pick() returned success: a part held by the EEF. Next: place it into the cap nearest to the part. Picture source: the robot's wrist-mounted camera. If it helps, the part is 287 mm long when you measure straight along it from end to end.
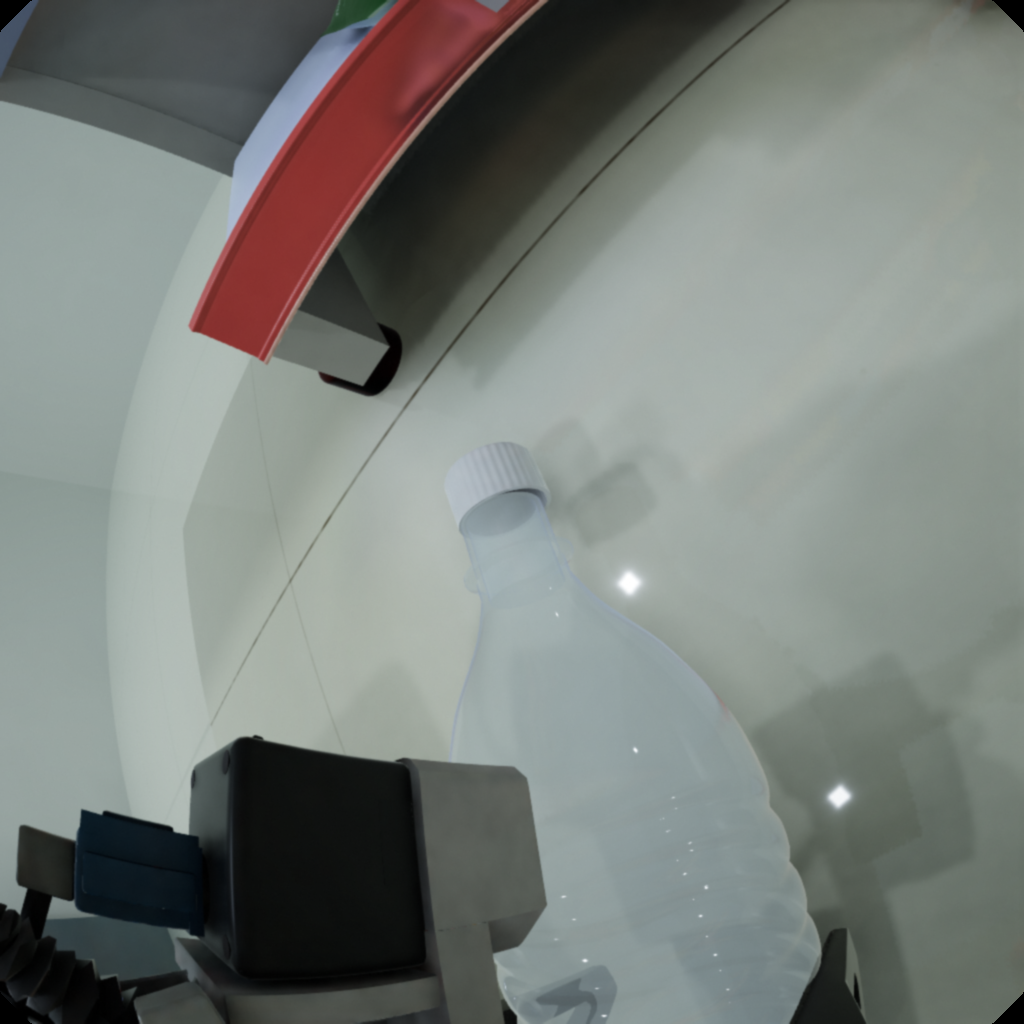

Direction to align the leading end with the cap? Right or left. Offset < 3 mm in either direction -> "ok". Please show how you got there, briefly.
Leading end at (501, 516), cap at (505, 514)
Gap along the axis ≈ 1.9 mm
Pushed straight in, it lands at (499, 511)
Its miss has a component of 4.6 px left
Scale that way ≈ 3.32 px/mm
Offset = 4.6 / 3.32 = 1.4 mm
Answer: ok
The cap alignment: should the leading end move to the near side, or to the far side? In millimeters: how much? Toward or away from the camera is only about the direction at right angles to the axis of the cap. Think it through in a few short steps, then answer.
Leading end at (501, 516), cap at (505, 514)
Gap along the axis ≈ 1.9 mm
Pushed straight in, it lands at (499, 511)
Its miss has a component of 5.1 px to the near side
Scale that way ≈ 1.44 px/mm
Offset = 5.1 / 1.44 = 3.5 mm
Answer: far side, 3.5 mm
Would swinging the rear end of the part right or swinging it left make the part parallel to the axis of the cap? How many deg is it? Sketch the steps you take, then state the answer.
Leading end at (501, 516)
50 mm back along its center line: (558, 677)
If it were straight, that would be at (566, 675)
The difference has a component of 8.1 px left
At about 3.83 px/mm, that's 8.1 / 3.83 = 2.1 mm
Its rear end leans asin(2.1 / 50) = 2° that way, so its leading end points right
Answer: right, 2 degrees
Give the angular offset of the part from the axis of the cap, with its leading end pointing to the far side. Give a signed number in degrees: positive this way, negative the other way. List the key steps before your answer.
If it were straight, the part would be seen about 65° from end-on
It's seen about 62° from end-on
Its rear end leans 65 - 62 = 3° to the near side, so its leading end points to the far side
Answer: 3
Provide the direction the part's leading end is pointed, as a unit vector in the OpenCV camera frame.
[-0.30, -0.83, 0.48]
